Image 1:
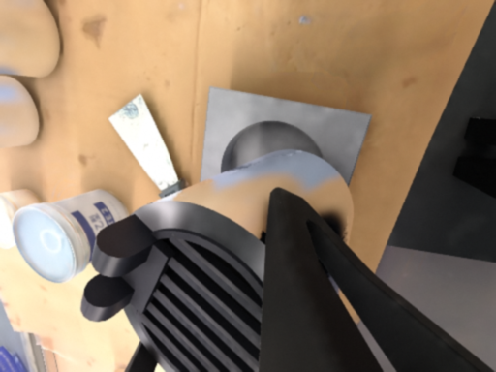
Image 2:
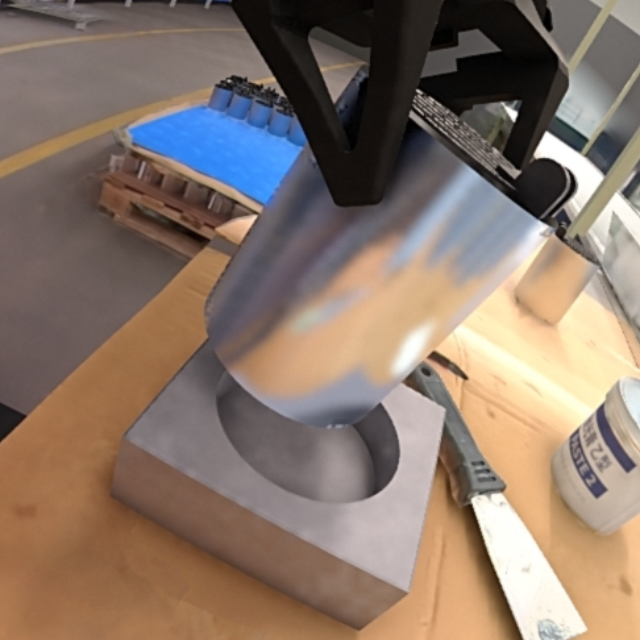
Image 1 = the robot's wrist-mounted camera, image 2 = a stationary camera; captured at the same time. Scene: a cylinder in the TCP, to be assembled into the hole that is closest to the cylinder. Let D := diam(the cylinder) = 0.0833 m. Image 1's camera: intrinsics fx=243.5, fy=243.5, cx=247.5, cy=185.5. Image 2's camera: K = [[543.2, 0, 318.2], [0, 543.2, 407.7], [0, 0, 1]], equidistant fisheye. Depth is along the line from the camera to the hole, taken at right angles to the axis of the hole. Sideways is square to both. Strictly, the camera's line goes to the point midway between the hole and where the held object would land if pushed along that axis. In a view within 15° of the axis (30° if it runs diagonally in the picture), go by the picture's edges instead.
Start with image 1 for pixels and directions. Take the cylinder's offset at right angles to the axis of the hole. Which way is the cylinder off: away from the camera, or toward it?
away
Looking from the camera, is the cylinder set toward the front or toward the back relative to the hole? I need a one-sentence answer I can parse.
It is set toward the back.
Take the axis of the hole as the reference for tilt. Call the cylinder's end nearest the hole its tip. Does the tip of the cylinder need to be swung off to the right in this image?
No.
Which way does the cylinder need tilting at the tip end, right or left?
Left
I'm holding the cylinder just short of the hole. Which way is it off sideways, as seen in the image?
Right.
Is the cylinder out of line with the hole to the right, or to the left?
right
